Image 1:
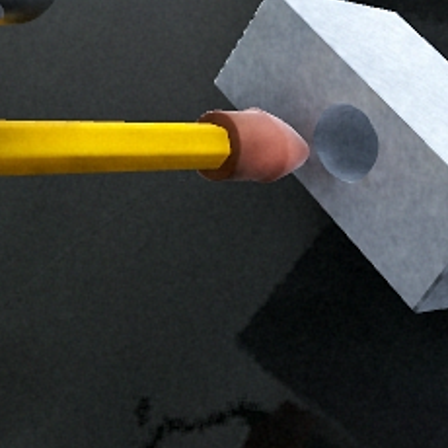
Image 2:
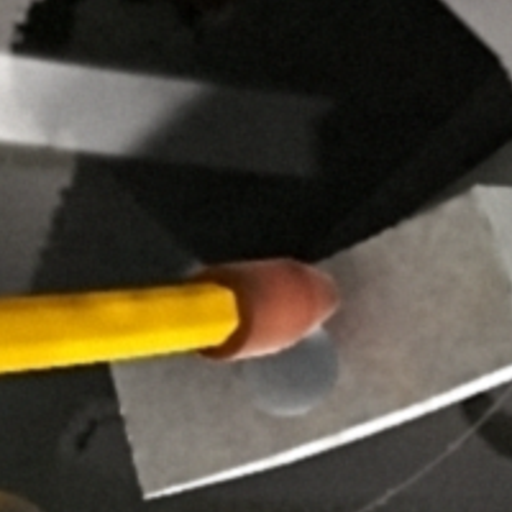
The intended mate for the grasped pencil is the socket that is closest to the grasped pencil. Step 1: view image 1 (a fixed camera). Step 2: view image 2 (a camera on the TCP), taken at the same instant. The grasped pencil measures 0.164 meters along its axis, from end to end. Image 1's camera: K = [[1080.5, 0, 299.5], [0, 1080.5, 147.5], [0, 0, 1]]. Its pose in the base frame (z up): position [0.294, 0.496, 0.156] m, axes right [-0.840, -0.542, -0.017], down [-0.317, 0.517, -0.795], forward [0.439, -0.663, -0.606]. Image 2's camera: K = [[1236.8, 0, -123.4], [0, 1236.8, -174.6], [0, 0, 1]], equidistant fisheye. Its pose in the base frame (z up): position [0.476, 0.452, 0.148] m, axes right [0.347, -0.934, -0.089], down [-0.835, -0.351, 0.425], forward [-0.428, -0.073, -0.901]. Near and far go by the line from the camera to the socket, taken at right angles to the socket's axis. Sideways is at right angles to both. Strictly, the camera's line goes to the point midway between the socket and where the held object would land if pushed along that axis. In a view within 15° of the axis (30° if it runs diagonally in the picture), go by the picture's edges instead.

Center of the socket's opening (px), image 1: (345, 142)
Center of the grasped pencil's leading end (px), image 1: (294, 145)
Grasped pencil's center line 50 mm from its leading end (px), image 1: (88, 147)
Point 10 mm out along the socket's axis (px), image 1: (309, 139)
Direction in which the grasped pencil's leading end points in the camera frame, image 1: [0.59, -0.01, 0.81]
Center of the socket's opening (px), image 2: (290, 368)
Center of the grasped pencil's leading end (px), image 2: (316, 299)
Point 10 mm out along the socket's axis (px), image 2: (251, 375)
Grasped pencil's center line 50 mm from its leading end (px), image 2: (48, 330)
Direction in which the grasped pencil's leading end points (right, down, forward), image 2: [0.80, 0.21, 0.57]
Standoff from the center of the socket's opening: 1.5 mm
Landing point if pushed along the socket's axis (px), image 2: (322, 299)
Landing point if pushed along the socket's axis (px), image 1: (299, 145)
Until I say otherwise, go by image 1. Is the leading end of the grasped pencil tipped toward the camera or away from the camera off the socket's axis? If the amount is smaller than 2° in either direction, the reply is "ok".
Away
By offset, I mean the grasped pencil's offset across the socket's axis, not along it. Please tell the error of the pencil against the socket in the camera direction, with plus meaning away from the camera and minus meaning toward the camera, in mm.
+10.5 mm
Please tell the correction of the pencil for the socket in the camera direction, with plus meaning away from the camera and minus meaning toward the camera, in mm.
-10.5 mm
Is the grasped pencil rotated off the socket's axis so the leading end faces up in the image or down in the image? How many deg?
Up, 2.1°
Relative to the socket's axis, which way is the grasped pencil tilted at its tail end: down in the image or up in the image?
Down
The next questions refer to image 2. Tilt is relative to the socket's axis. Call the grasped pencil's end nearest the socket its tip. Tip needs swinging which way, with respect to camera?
Away from the camera.
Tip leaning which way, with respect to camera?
Toward the camera.
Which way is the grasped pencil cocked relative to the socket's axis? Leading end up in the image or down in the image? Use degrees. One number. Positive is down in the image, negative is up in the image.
-1.7
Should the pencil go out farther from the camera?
Yes
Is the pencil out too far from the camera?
No
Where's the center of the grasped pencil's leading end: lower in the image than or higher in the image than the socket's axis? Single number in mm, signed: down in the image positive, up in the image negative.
-8.9
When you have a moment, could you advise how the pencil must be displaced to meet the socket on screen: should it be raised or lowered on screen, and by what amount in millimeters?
Lowered, 8.9 mm
